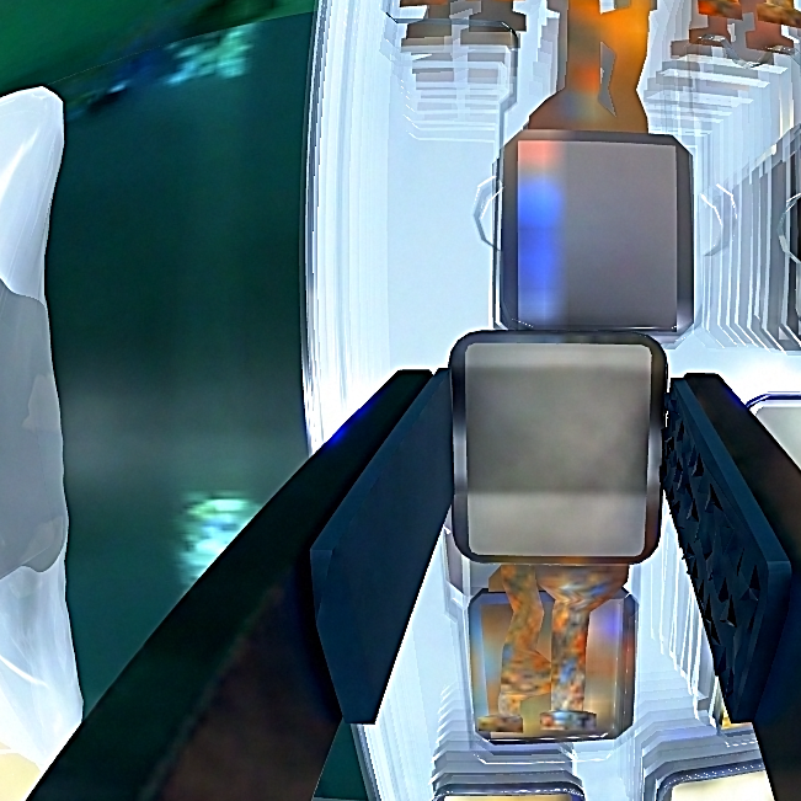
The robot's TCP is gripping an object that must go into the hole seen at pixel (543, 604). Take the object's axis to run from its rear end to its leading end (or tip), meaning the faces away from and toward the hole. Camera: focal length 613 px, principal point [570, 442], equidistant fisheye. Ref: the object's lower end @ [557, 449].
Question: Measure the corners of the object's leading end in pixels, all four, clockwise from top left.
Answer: [450, 330], [667, 332], [657, 561], [455, 558]
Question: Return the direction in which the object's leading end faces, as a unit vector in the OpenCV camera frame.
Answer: [-0.01, -0.18, 0.98]
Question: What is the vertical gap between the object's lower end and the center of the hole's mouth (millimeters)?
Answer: 3 mm
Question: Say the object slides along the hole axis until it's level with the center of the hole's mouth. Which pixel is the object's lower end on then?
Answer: [556, 445]
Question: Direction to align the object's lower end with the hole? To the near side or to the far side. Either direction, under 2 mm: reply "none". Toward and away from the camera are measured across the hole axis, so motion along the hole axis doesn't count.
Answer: Far side
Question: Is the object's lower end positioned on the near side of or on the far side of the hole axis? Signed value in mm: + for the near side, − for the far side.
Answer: 29
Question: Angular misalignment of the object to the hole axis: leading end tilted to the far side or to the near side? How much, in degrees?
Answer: Far side, 2 degrees
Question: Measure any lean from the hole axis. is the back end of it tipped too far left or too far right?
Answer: left
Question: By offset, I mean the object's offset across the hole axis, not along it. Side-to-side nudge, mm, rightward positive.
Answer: -6 mm
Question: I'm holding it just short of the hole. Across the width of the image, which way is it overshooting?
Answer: To the right.
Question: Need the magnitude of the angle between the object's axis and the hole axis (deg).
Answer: 4 degrees
